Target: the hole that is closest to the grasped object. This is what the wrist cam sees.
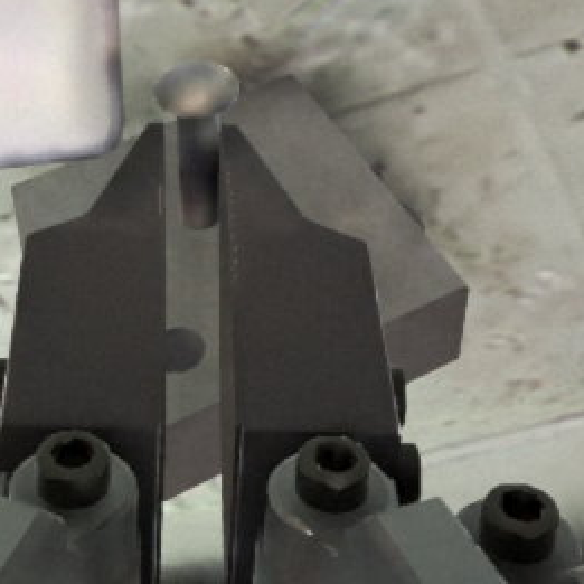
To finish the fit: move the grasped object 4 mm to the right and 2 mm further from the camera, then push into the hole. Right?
Not yet. That move goes the wrong way. Swing the grasped object's back end 9° nearer to the camera, pivoting on its leading end. Move the grasped object 4 mm to the left and 2 mm further from the camera. Then guide it straight in.
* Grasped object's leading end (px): x=200, y=217
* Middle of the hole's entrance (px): x=177, y=350
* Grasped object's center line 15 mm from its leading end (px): x=197, y=112
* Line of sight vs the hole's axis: 36°
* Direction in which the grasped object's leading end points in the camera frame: [0.02, 0.81, 0.58]
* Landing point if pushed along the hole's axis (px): x=206, y=359
